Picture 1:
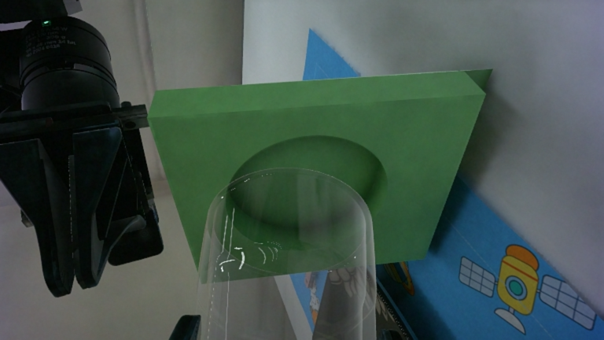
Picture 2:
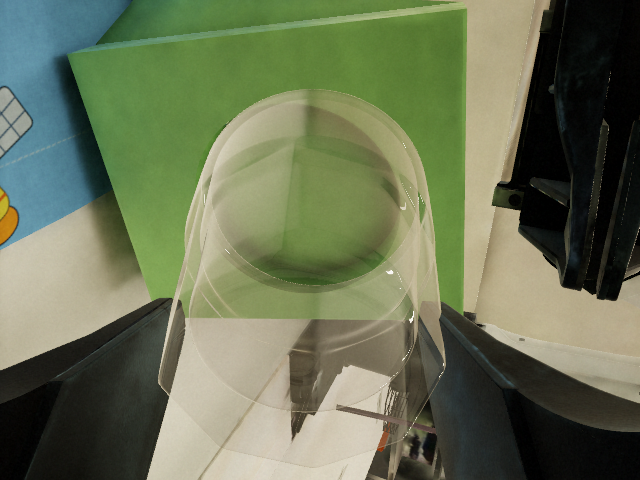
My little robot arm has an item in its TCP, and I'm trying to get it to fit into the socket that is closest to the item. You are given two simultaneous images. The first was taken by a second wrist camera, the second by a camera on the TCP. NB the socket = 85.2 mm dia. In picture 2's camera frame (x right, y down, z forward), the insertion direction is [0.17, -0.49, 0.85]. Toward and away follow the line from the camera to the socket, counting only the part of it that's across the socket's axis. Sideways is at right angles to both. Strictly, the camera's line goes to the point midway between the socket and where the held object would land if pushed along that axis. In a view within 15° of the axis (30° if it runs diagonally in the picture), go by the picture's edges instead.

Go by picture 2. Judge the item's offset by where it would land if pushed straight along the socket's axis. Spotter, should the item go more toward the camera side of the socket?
No
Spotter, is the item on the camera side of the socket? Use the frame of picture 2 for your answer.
Yes
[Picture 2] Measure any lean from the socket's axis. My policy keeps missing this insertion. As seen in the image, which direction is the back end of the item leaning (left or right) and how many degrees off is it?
Right, 8 degrees
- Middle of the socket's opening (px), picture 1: (308, 201)
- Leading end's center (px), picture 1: (289, 228)
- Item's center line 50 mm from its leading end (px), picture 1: (285, 321)
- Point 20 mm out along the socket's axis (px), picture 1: (313, 230)
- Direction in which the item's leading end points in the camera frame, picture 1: [0.01, -0.65, 0.76]
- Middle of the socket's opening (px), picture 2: (295, 207)
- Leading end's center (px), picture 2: (314, 200)
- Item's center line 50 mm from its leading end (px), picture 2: (307, 274)
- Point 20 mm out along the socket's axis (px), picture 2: (283, 231)
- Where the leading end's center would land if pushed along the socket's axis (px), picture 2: (318, 188)
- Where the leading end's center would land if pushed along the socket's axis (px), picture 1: (287, 213)
